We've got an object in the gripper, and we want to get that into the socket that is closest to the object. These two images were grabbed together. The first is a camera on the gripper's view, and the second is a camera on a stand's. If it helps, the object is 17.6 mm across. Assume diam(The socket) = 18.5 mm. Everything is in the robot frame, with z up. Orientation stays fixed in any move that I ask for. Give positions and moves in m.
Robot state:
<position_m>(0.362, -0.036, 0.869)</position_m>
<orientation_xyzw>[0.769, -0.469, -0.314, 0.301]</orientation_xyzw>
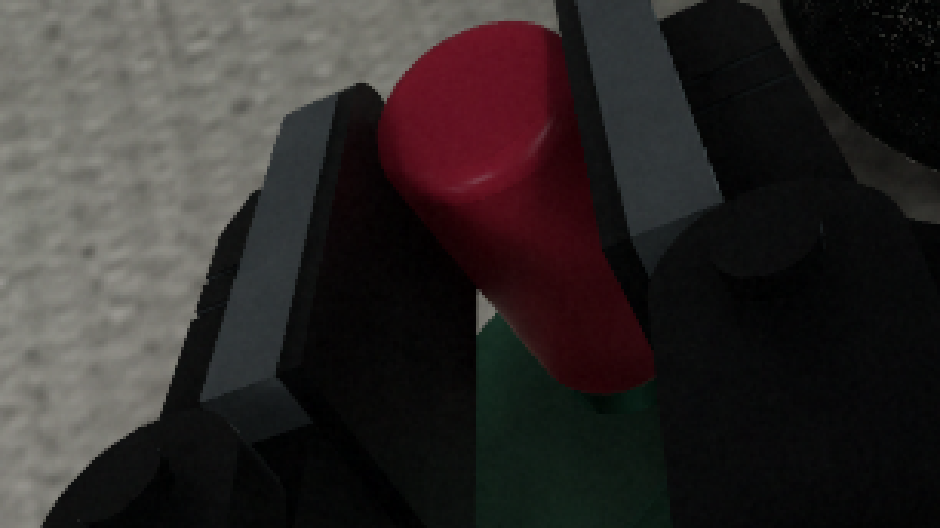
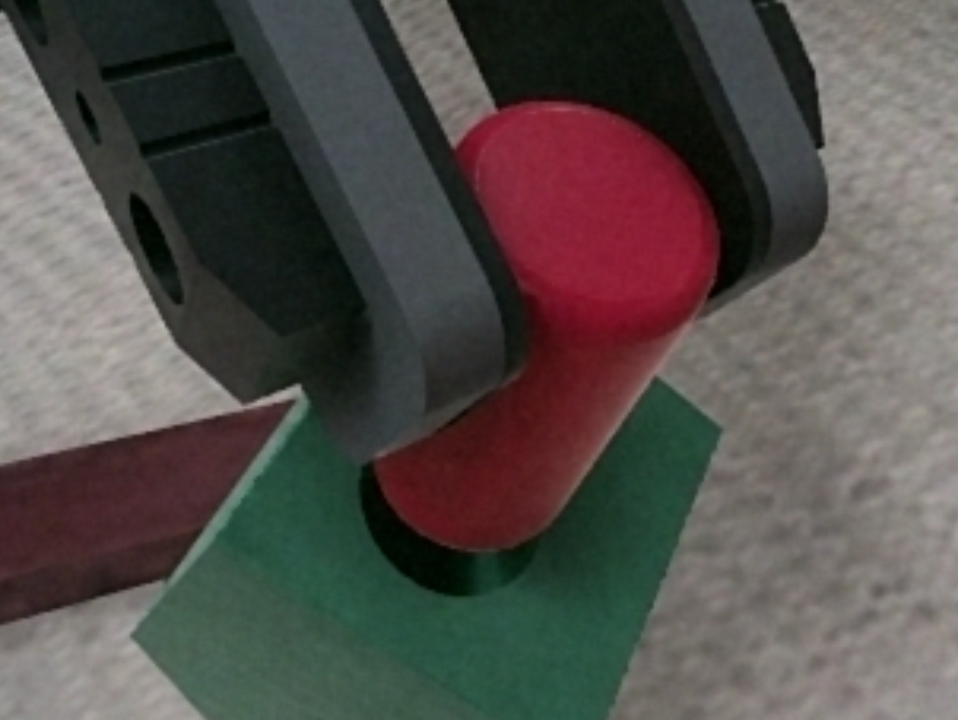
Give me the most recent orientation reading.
[0.769, -0.469, -0.314, 0.301]
